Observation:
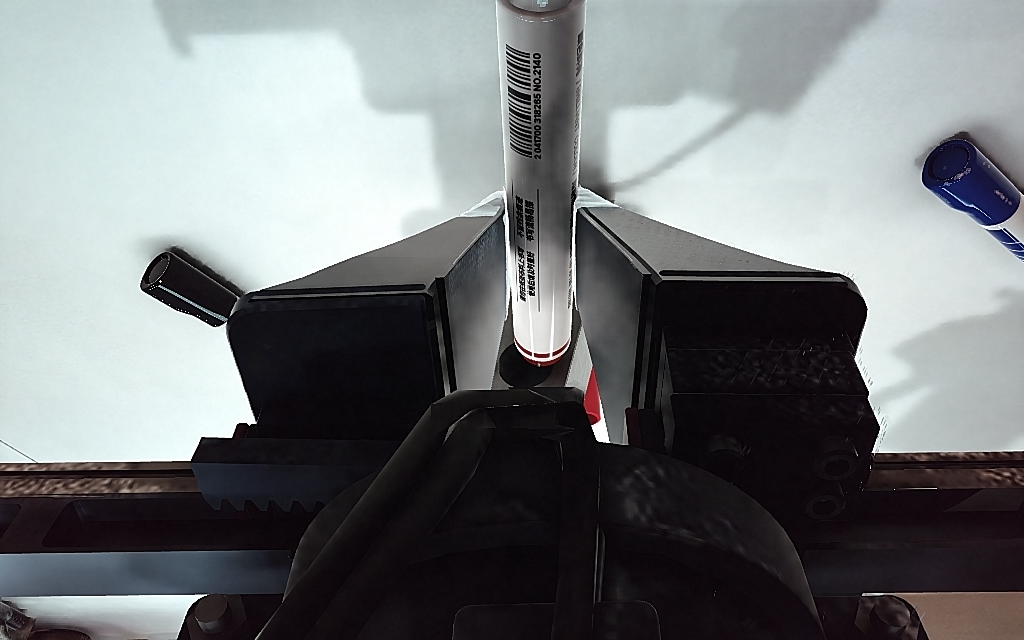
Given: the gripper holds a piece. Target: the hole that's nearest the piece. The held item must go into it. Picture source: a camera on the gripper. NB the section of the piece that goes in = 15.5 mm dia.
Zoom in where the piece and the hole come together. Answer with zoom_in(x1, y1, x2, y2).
zoom_in(400, 190, 640, 430)
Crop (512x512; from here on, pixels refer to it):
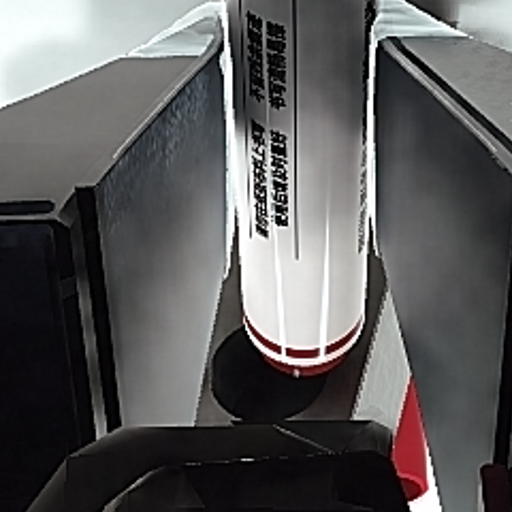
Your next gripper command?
Tilt the piece's back end 8° left and 4° to the far side, pivoting on its leading end. Move the piece 6 mm left. Then push it straight in.
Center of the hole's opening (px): (268, 369)
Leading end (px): (303, 338)
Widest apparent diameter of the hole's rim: 122 px
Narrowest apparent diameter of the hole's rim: 103 px
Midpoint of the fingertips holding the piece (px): (302, 25)
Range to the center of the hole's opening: 22.3 cm
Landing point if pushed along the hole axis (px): (308, 355)
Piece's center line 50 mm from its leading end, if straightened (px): (229, 94)
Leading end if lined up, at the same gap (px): (263, 353)
